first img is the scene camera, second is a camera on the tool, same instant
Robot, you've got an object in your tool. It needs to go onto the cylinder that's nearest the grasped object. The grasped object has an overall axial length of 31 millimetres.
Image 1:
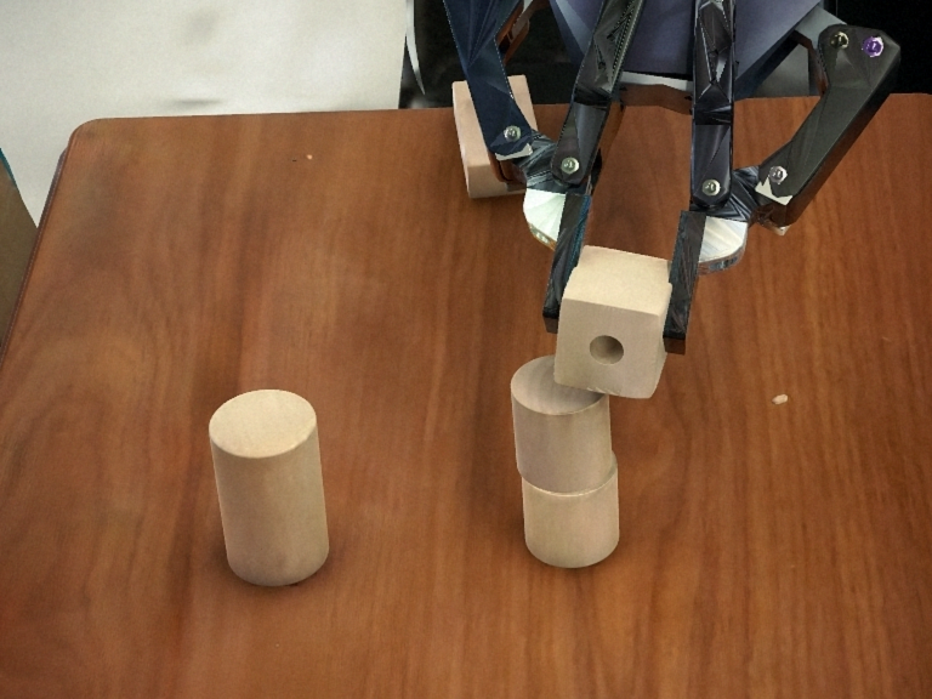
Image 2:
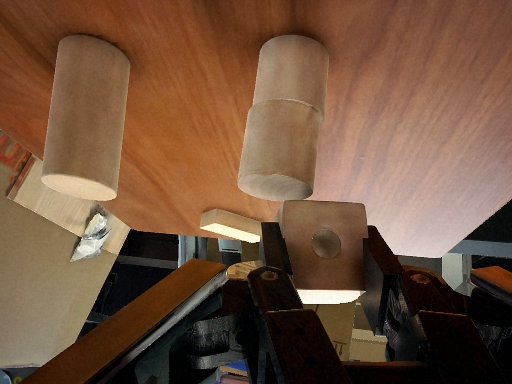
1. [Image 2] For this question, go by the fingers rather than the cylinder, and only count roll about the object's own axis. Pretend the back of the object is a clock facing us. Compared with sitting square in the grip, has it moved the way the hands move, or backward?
It has moved the way the hands move, 2.6°.

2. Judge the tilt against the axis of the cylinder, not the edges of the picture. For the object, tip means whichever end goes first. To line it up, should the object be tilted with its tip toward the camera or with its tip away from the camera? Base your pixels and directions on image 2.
Tilt it 1.9° with its tip toward the camera.

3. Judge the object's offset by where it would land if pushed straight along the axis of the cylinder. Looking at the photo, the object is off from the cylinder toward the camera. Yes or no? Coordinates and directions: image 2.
No

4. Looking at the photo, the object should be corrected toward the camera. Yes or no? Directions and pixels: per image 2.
Yes

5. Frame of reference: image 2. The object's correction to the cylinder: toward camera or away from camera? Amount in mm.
Toward camera, 1 mm.

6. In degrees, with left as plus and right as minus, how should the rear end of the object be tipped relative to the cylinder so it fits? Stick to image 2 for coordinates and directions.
+6.2°

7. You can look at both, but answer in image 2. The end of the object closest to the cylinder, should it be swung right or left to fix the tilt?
It should be swung right.

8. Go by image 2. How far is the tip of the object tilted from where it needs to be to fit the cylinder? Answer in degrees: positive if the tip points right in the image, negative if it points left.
-6.2°

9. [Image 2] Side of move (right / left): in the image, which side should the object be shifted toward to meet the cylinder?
Left

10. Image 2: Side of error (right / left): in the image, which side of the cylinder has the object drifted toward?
Right

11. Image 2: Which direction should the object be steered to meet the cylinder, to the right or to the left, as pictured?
It should be steered to the left.
